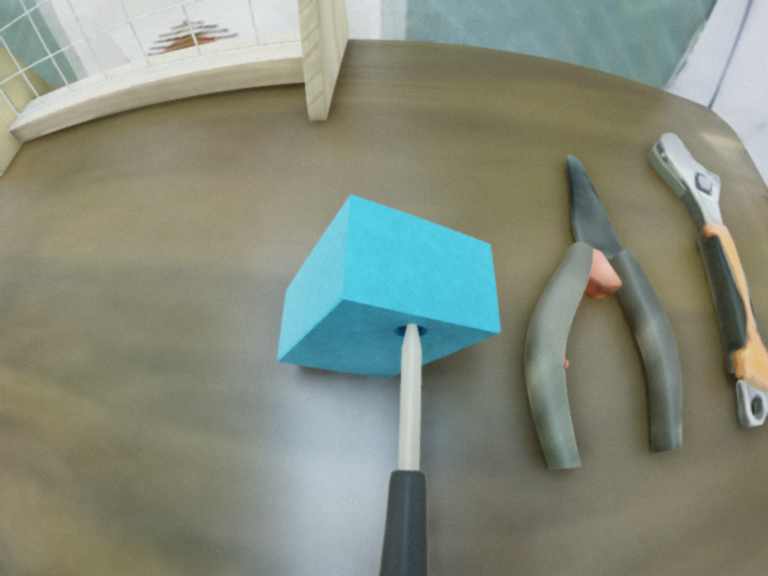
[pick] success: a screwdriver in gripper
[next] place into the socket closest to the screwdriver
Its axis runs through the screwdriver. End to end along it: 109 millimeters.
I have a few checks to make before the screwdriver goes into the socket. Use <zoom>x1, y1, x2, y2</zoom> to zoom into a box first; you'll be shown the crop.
<zoom>330, 300, 500, 470</zoom>
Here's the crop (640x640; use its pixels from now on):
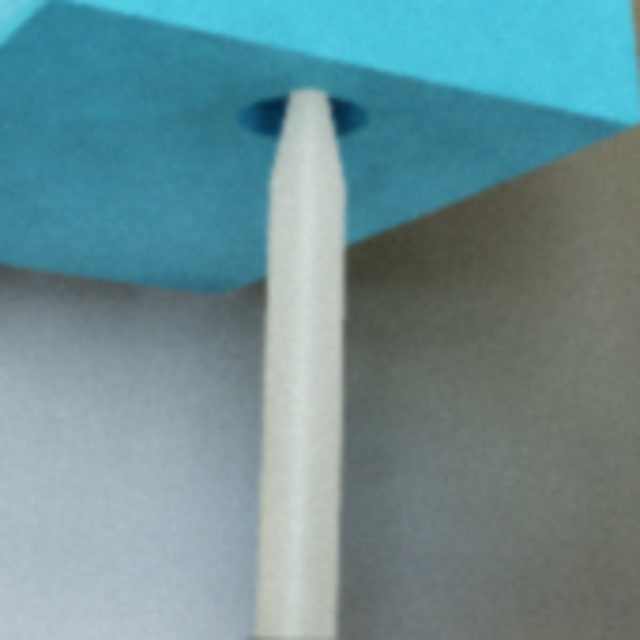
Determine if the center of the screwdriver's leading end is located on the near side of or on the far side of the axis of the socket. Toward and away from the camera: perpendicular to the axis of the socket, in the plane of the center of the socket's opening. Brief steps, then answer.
Leading end at (308, 94), socket at (303, 118)
Gap along the axis ≈ 0.7 mm
Pushed straight in, it lands at (308, 84)
Its miss has a component of 34.0 px to the near side
Scale that way ≈ 5.18 px/mm
Offset = 34.0 / 5.18 = 6.6 mm
So: Near side
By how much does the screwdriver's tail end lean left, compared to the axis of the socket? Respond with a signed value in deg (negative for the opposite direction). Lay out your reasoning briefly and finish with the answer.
Leading end at (308, 94)
30 mm back along its center line: (297, 571)
If it were straight, that would be at (308, 571)
The difference has a component of 10.7 px left
At about 17.06 px/mm, that's 10.7 / 17.06 = 0.6 mm
Its tail end leans asin(0.6 / 30) = 1° that way, so its leading end points right
So: 1
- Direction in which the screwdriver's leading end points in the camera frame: [0.04, -0.91, 0.41]
